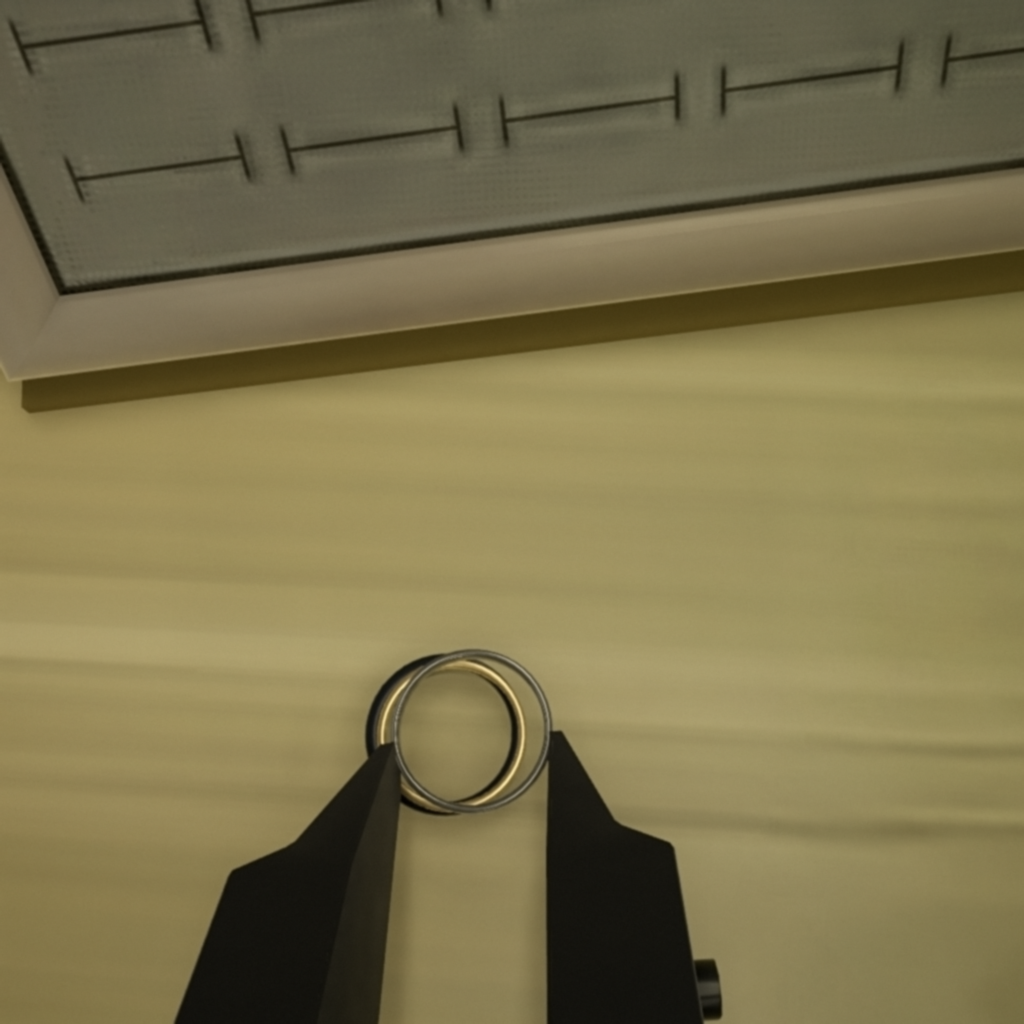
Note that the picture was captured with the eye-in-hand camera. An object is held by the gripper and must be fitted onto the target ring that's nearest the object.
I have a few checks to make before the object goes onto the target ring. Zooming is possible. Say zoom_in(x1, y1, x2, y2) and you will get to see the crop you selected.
zoom_in(310, 540, 660, 890)
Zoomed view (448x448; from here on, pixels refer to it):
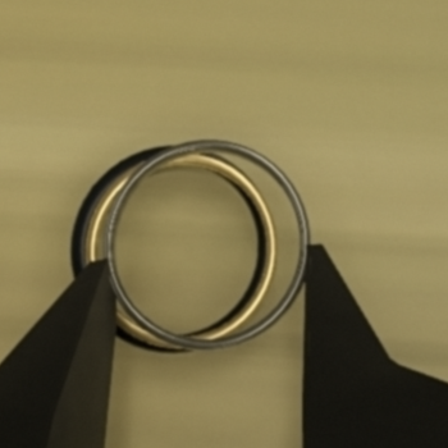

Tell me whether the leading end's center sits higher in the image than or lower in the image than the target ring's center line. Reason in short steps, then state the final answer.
Leading end at (208, 245), target ring at (180, 248)
Gap along the axis ≈ 12.9 mm
Pushed straight on, it lands at (219, 257)
Its miss has a component of 9.5 px toward the bottom of the picture
Scale that way ≈ 9.18 px/mm
Offset = 9.5 / 9.18 = 1.0 mm
So: lower

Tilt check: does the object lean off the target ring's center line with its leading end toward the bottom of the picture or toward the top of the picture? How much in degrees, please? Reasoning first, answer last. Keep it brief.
Leading end at (208, 245)
10 mm back along its center line: (197, 232)
If it were straight, that would be at (198, 234)
The difference has a component of 2.0 px toward the top of the picture
At about 10.59 px/mm, that's 2.0 / 10.59 = 0.2 mm
Its rear end leans asin(0.2 / 10) = 1° that way, so its leading end points toward the bottom of the picture
So: 1° down
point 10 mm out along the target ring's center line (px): (170, 238)
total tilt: 1°
